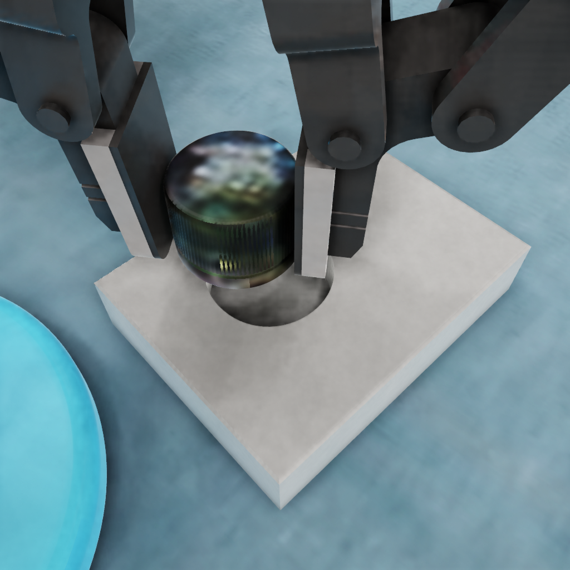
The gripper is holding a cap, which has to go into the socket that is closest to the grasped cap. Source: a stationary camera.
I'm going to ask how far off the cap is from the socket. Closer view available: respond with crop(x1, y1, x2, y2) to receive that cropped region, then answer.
crop(80, 140, 390, 450)
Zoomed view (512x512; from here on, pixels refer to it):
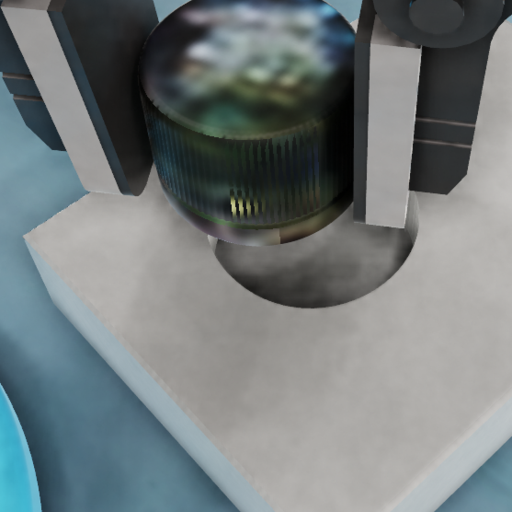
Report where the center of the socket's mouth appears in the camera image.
(311, 212)
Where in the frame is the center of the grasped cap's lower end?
(262, 163)
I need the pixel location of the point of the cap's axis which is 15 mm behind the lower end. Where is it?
(255, 85)
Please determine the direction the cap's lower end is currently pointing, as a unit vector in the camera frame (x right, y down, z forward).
[0.00, 0.61, 0.79]
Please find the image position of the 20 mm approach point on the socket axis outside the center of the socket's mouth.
(307, 121)
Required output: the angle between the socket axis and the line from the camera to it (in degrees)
37.1°
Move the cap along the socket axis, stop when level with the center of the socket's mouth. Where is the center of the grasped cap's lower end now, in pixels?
(267, 206)
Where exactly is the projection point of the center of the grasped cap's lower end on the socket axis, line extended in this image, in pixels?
(309, 169)
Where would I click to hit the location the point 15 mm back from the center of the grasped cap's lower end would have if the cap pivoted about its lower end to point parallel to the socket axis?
(254, 88)
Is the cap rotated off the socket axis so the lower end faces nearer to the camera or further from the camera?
nearer
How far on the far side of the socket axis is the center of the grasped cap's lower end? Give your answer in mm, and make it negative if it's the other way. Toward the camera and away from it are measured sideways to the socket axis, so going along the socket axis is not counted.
1.8
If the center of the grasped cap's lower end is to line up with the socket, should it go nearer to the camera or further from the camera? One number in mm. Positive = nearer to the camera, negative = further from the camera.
1.8
